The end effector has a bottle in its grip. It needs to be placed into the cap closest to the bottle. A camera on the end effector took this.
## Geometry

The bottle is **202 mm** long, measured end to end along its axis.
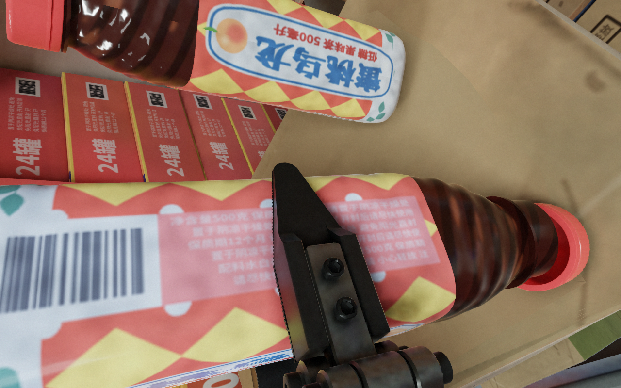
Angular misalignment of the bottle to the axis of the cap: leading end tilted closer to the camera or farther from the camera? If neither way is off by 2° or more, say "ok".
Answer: Closer

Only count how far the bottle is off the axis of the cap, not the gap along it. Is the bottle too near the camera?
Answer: Yes

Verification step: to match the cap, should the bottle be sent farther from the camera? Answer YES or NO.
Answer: YES

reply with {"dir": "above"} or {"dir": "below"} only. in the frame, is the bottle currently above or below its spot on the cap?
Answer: {"dir": "above"}

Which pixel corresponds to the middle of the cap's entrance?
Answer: [527, 246]

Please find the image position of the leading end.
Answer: [522, 238]

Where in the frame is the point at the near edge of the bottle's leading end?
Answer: [556, 232]

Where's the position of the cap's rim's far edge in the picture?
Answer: [491, 251]

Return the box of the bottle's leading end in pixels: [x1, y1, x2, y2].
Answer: [493, 200, 558, 276]

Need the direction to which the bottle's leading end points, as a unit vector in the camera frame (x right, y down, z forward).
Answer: [0.94, -0.07, 0.33]

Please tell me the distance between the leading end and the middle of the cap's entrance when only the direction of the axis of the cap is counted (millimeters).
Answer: 7.3

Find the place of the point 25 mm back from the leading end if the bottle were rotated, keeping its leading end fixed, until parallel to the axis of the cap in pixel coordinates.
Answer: [493, 242]

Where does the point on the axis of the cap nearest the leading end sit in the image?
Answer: [519, 247]

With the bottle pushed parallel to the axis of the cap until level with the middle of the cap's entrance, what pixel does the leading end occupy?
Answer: [530, 237]
